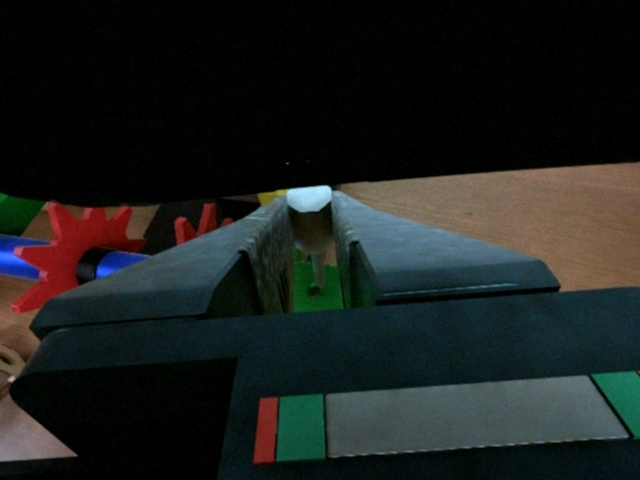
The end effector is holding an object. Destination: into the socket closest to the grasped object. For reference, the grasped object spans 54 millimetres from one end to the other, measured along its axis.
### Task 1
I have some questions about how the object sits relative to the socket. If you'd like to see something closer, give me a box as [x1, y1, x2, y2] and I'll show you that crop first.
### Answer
[280, 230, 380, 330]
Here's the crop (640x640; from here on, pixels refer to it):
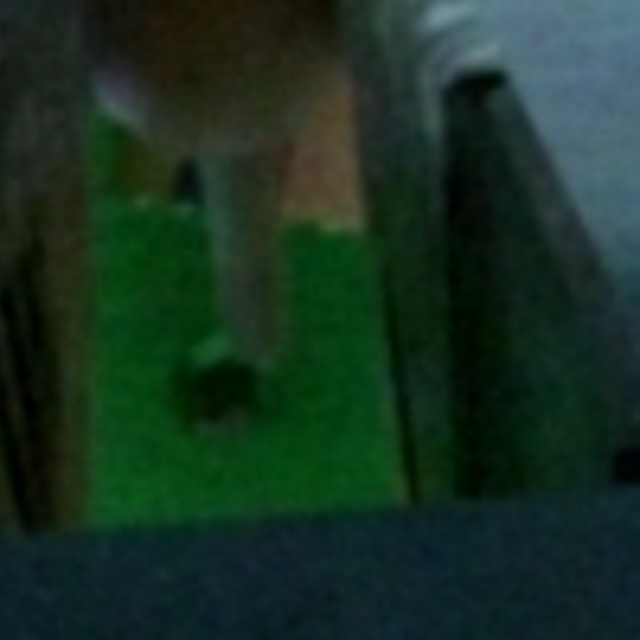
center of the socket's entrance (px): (224, 390)
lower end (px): (260, 358)
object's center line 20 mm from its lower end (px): (238, 184)
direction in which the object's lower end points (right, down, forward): [0.07, 0.63, 0.77]
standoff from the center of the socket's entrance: 5 mm
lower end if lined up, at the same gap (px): (218, 362)
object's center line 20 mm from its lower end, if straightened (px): (233, 217)

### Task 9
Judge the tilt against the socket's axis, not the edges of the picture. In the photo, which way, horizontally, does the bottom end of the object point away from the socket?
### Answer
Left

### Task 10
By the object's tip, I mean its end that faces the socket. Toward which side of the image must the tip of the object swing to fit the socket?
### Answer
Right

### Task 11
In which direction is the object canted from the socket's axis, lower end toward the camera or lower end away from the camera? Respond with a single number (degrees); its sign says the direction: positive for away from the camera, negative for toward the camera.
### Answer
-6

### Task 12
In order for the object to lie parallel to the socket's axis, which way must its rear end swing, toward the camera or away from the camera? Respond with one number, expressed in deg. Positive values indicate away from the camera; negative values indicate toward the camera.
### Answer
-6

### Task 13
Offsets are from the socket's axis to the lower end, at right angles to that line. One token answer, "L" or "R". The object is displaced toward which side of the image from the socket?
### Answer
R

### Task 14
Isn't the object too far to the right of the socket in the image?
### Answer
Yes
